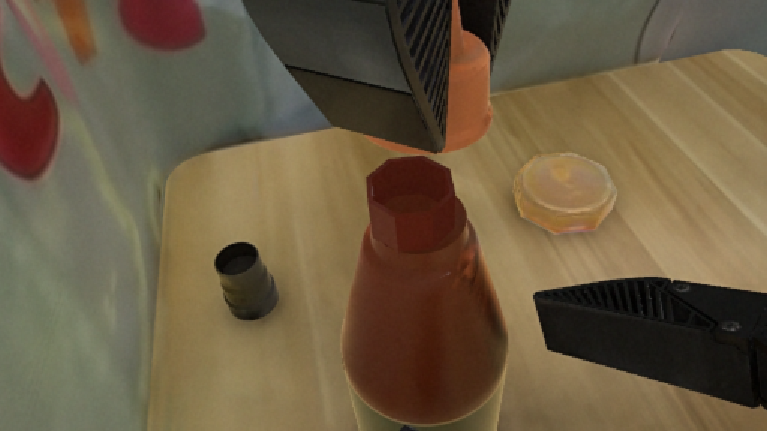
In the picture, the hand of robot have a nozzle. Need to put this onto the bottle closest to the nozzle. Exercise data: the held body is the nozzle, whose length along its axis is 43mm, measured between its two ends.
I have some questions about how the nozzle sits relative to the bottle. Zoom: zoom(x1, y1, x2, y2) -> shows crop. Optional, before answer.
zoom(320, 50, 550, 280)
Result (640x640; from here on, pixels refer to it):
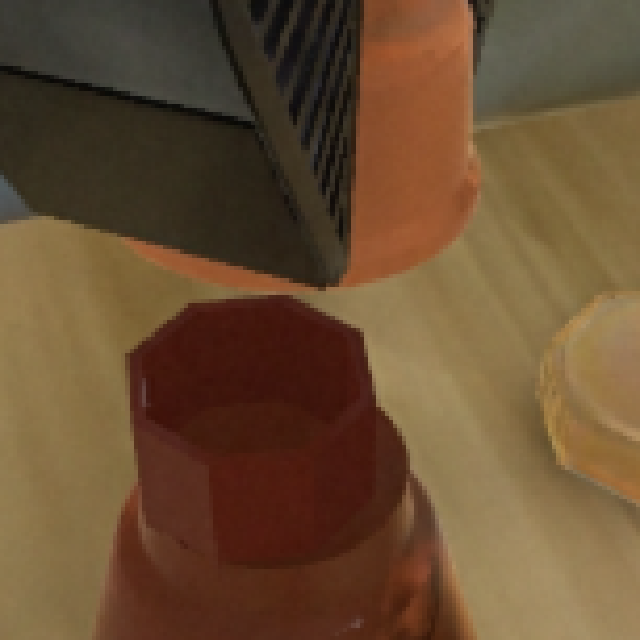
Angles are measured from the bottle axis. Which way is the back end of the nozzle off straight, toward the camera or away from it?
Away from the camera, by 6°.
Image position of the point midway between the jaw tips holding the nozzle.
(264,135)
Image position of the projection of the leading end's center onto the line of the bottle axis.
(238,190)
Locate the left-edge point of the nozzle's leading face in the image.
(99,192)
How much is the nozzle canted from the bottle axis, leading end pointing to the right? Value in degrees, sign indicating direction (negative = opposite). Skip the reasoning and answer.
-2
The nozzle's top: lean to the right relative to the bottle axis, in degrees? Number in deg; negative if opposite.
2
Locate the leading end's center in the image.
(287,189)
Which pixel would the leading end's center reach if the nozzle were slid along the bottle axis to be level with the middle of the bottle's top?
(292,375)
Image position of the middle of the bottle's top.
(248,375)
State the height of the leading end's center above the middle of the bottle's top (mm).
22.1 mm
